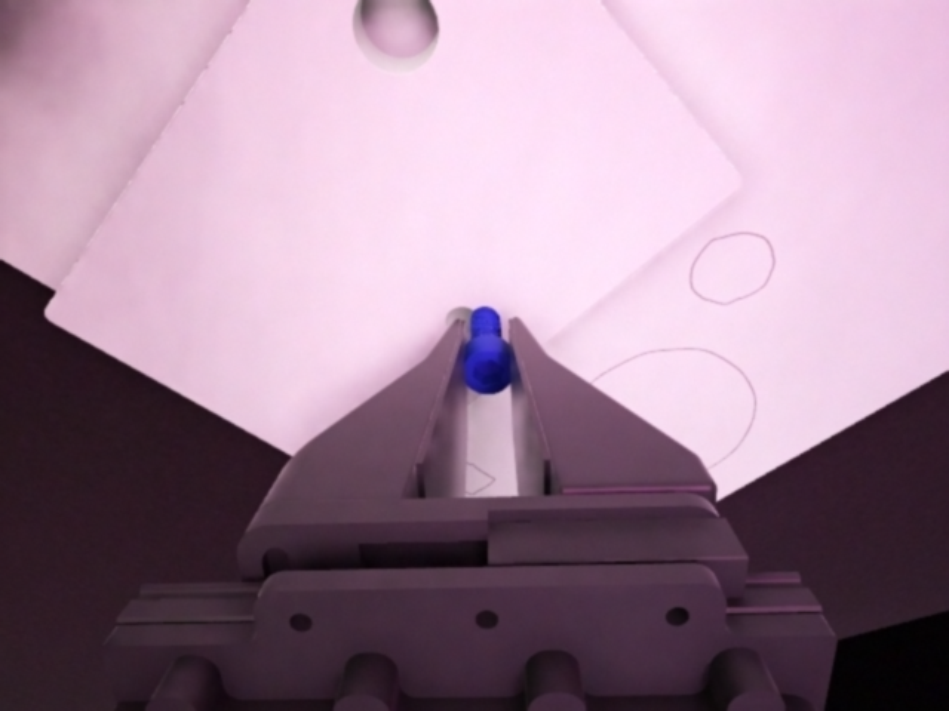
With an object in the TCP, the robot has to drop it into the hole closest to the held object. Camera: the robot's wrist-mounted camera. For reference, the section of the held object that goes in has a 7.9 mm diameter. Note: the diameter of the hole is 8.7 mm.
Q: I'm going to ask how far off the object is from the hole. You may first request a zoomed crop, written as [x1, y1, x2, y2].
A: [400, 270, 550, 420]
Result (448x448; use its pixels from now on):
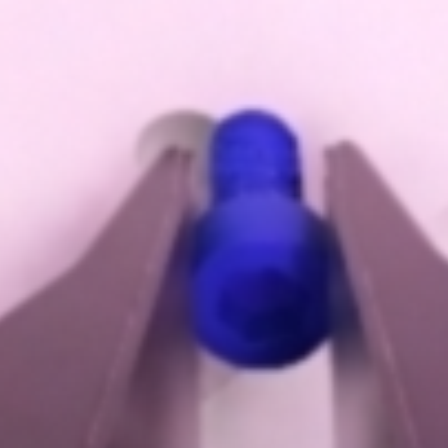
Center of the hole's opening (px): (184, 152)
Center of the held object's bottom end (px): (254, 147)
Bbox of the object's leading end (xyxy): [210, 108, 298, 186]
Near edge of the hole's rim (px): (182, 112)
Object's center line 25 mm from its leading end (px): (262, 288)
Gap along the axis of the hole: 1 mm
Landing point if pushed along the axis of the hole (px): (254, 139)
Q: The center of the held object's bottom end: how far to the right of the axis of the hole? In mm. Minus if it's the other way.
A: 6
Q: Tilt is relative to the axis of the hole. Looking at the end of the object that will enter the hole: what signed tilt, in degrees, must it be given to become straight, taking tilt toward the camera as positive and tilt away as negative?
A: 8°
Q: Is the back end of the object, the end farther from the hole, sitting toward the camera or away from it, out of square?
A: Toward the camera
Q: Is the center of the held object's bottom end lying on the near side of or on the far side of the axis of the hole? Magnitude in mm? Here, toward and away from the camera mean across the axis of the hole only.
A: Near side, 1 mm
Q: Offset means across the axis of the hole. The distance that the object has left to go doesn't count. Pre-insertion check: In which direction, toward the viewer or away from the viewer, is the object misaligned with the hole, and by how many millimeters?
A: Toward the viewer, 1 mm
